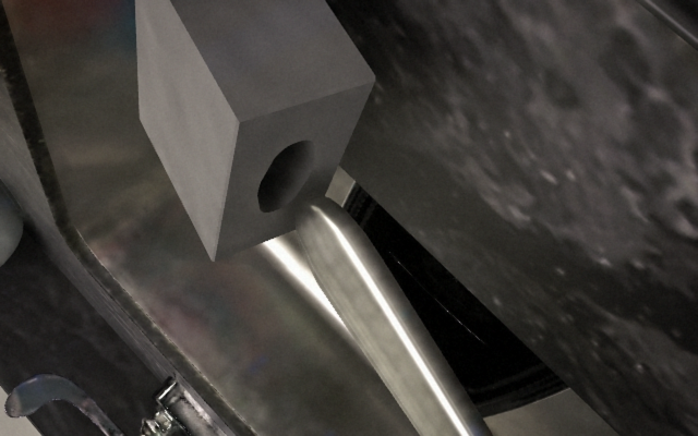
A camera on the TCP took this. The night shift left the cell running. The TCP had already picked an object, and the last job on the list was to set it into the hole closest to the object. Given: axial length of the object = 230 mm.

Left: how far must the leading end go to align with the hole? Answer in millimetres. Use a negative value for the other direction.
+0.4

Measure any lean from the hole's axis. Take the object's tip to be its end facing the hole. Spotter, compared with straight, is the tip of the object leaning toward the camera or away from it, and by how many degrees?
Toward the camera, 2.1°

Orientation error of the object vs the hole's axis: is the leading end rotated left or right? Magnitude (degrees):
left, 3.2 degrees

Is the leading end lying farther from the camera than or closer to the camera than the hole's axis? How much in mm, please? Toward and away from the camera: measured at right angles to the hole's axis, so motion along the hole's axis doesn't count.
farther, 8.7 mm

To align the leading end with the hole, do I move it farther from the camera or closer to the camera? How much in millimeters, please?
closer, 8.7 mm
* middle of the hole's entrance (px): (285,179)
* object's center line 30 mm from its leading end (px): (394,341)
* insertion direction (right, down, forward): [-0.49, -0.82, 0.30]
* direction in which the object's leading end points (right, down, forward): [-0.54, -0.80, 0.27]
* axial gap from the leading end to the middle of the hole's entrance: 1.7 mm
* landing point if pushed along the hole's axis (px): (297,194)
